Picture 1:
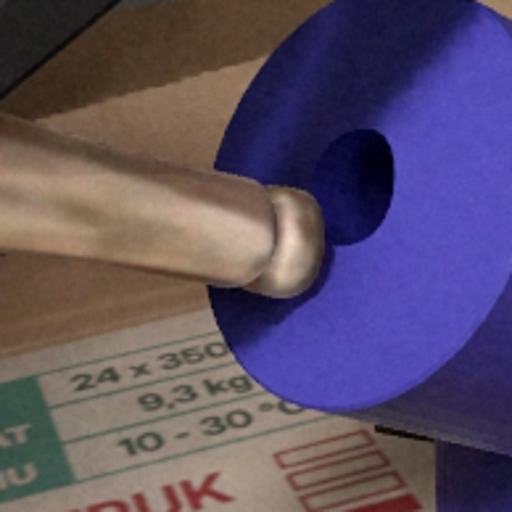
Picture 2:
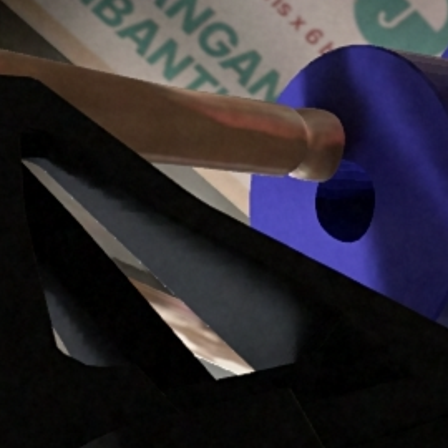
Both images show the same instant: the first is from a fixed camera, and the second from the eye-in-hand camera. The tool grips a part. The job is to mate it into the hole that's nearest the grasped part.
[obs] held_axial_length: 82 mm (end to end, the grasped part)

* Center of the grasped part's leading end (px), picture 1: (291, 244)
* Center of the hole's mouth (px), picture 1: (351, 187)
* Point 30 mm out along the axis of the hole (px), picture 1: (188, 124)
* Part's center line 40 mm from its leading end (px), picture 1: (50, 193)
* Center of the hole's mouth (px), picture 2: (344, 200)
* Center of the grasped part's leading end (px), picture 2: (321, 145)
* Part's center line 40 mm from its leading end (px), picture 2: (134, 120)
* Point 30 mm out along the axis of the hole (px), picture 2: (214, 197)
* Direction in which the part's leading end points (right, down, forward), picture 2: [0.79, 0.15, 0.59]
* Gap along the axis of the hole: 2 mm
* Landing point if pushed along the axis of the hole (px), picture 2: (330, 146)
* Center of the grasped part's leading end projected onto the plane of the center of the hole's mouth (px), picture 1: (302, 248)
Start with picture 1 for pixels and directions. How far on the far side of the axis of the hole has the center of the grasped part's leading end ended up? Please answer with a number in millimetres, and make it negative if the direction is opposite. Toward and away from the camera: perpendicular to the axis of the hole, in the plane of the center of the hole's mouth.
+5
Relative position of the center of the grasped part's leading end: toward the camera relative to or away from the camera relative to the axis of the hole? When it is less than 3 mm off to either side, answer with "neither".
Away
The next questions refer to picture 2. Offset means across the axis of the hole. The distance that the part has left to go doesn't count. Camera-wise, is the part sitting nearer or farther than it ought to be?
farther
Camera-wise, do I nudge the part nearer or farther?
nearer
